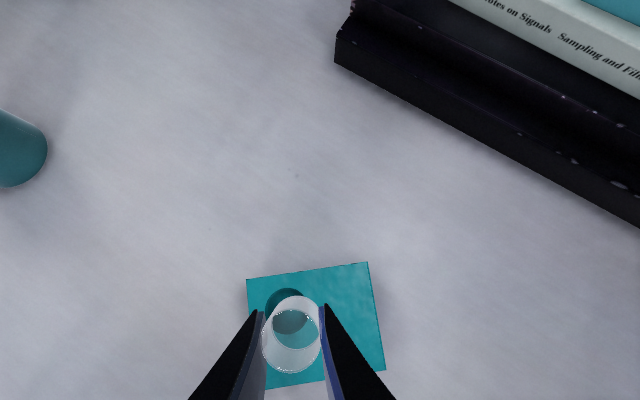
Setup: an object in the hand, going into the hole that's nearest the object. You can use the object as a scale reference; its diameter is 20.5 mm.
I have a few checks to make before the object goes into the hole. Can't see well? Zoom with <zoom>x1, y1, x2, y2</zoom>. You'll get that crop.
<zoom>260, 260, 390, 390</zoom>
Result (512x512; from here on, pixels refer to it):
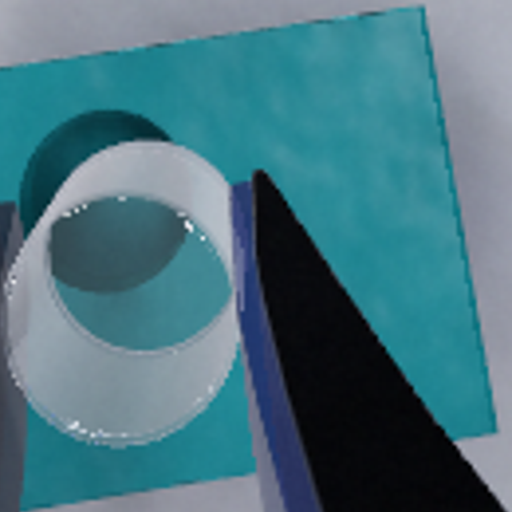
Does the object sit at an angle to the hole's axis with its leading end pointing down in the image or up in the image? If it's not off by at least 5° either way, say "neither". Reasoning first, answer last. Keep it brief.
Leading end at (145, 247)
20 mm back along its center line: (126, 301)
If it were straight, that would be at (130, 289)
The difference has a component of 12.1 px down in the image
At about 12.83 px/mm, that's 12.1 / 12.83 = 0.9 mm
Its back end leans asin(0.9 / 20) = 3° that way, so its leading end points up in the image
Answer: neither
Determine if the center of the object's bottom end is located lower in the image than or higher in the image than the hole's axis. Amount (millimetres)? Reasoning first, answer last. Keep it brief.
Leading end at (145, 247), hole at (106, 200)
Gap along the axis ≈ 30.8 mm
Pushed straight in, it lands at (160, 204)
Its miss has a component of 4.0 px down in the image
Scale that way ≈ 8.45 px/mm
Offset = 4.0 / 8.45 = 0.5 mm
Answer: 0.5 mm lower
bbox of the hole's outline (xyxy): [18, 110, 193, 293]
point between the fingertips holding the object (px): (131, 228)
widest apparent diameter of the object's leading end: 217 px
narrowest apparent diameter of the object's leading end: 204 px
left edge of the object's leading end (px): (42, 247)
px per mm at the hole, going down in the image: 8.4
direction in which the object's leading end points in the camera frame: [0.00, 0.17, 0.99]
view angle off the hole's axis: 9°
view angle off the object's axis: 13°
